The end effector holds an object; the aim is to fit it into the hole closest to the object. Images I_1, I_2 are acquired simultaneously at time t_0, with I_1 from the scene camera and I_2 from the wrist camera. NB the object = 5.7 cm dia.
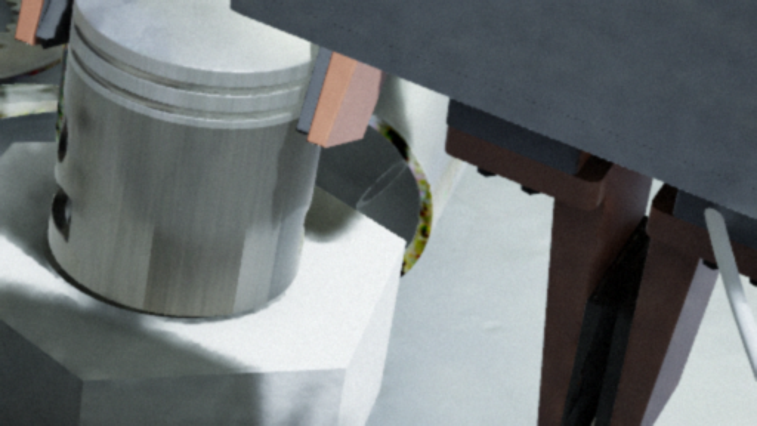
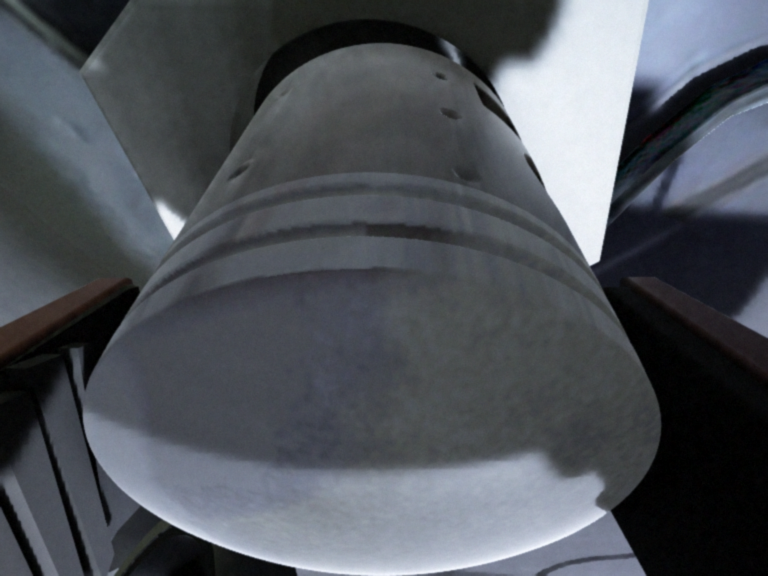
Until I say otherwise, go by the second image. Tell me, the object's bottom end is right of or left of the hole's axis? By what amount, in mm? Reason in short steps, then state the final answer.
Leading end at (382, 195), hole at (371, 179)
Gap along the axis ≈ 2.3 mm
Pushed straight in, it lands at (382, 190)
Its miss has a component of 12.3 px right
Scale that way ≈ 4.78 px/mm
Offset = 12.3 / 4.78 = 2.6 mm
So: 2.6 mm right

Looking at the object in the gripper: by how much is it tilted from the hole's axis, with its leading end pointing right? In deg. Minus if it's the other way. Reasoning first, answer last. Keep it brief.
Leading end at (382, 195)
50 mm back along its center line: (374, 398)
If it were straight, that would be at (365, 399)
The difference has a component of 9.1 px right
At about 8.12 px/mm, that's 9.1 / 8.12 = 1.1 mm
Its rear end leans asin(1.1 / 50) = 1° that way, so its leading end points left
So: -1

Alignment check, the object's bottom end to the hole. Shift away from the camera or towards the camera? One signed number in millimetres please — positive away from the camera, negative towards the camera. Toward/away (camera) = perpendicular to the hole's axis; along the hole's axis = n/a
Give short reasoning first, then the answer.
The second image: leading end at (382, 195), hole at (371, 179)
The first image: leading end at (175, 245), hole at (169, 246)
Let g be the gap along the axis, d the offset away from the second image's camera, and s the offset to the right in the second image
s ≈ 2.6 mm
In the second image it looks 3.0 mm out along the axis: 0.47 g + 0.88 d - 0.03 s = 3.0
In the first image it looks 0.3 mm out along the axis: 0.85 g - 0.46 d - 0.26 s = 0.3
Solving: g = 2.4 mm, d = 2.2 mm
So: -2.2

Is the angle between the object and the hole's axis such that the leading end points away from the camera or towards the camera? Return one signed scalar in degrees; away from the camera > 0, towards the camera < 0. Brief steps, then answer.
If it were straight, the object would be seen about 30° from end-on
It's seen about 29° from end-on
Its rear end leans 30 - 29 = 1° towards the camera, so its leading end points away from the camera
So: +1
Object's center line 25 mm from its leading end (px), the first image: (188, 150)
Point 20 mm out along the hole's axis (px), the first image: (178, 170)
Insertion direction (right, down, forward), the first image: [-0.14, 0.85, 0.50]
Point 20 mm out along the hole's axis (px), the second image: (364, 234)
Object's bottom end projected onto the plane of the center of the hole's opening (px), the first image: (174, 254)

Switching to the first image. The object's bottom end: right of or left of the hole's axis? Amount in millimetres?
1.1 mm right

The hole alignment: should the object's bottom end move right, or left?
Left

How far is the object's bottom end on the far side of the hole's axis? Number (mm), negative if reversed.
-3.2

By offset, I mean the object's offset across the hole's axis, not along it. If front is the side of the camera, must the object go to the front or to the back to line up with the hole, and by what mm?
To the back, 3.2 mm.
